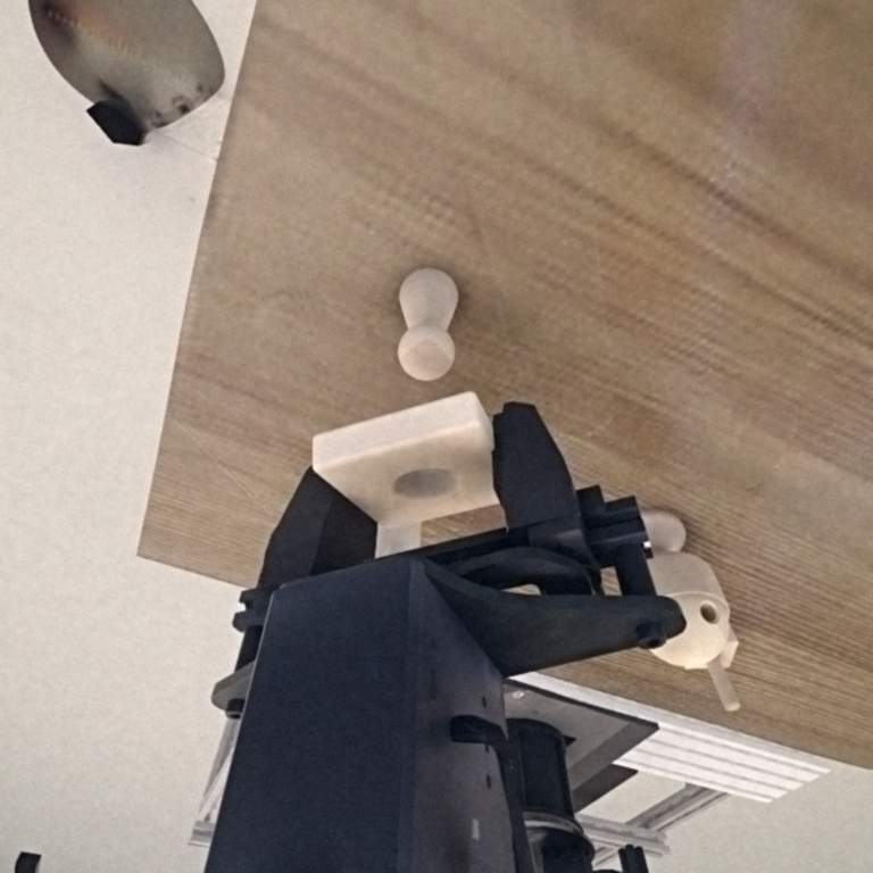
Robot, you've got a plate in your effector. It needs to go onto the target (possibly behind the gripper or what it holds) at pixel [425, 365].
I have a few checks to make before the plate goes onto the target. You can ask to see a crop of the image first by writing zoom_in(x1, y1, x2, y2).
zoom_in(250, 290, 550, 590)
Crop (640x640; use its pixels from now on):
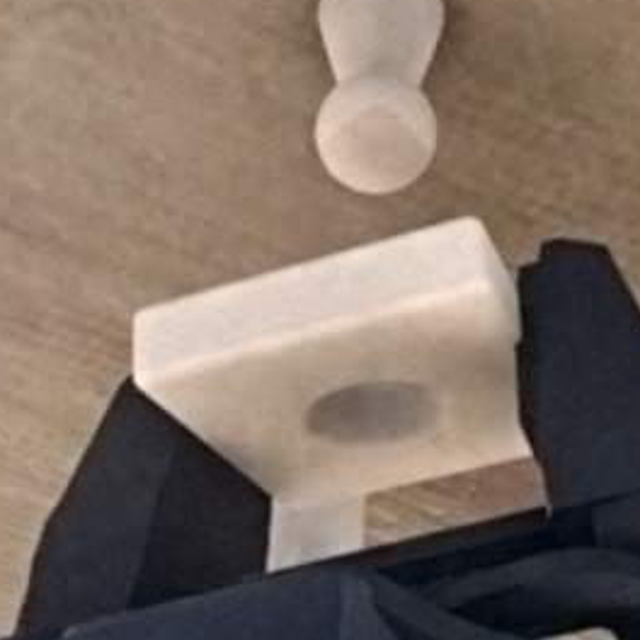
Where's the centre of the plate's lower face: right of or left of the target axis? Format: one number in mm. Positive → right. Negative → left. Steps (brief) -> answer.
Leading end at (366, 347), target at (375, 161)
Gap along the axis ≈ 44.2 mm
Pushed straight on, it lands at (373, 180)
Its miss has a component of 0.8 px left
Scale that way ≈ 6.27 px/mm
Offset = 0.8 / 6.27 = 0.1 mm
So: -0.1
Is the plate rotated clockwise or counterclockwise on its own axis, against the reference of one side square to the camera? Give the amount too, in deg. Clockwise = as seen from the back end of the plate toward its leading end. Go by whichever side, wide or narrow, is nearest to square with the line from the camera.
18 degrees counterclockwise
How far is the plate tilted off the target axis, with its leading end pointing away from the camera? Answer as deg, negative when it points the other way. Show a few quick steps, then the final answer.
If it were straight, the plate would be seen about 37° from end-on
It's seen about 60° from end-on
Its back end leans 60 - 37 = 23° farther from the camera, so its leading end points closer to the camera
So: -23
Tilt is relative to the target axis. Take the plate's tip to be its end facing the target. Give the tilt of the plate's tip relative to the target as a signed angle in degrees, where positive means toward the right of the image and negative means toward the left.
-7°
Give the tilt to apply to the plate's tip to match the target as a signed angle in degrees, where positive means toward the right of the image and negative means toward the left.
+7°
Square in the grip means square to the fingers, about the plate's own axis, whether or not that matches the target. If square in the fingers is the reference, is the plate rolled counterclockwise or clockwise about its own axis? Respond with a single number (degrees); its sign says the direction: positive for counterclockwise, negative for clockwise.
-2
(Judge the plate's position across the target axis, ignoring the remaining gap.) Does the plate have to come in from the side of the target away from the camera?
Yes
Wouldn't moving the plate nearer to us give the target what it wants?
Yes
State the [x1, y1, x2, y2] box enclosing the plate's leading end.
[128, 205, 565, 451]
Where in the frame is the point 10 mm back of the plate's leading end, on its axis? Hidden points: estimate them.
(374, 415)
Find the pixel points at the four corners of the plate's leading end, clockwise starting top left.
(128, 307), (476, 205), (565, 380), (286, 451)
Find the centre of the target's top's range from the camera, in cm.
19.0 cm
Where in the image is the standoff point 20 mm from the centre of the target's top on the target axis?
(372, 227)
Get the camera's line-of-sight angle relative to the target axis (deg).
28
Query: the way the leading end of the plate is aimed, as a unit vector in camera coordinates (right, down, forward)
[-0.11, -0.85, 0.52]
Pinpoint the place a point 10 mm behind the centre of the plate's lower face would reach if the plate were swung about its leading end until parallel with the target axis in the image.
(364, 396)
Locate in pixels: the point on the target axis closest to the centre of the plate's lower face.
(368, 326)
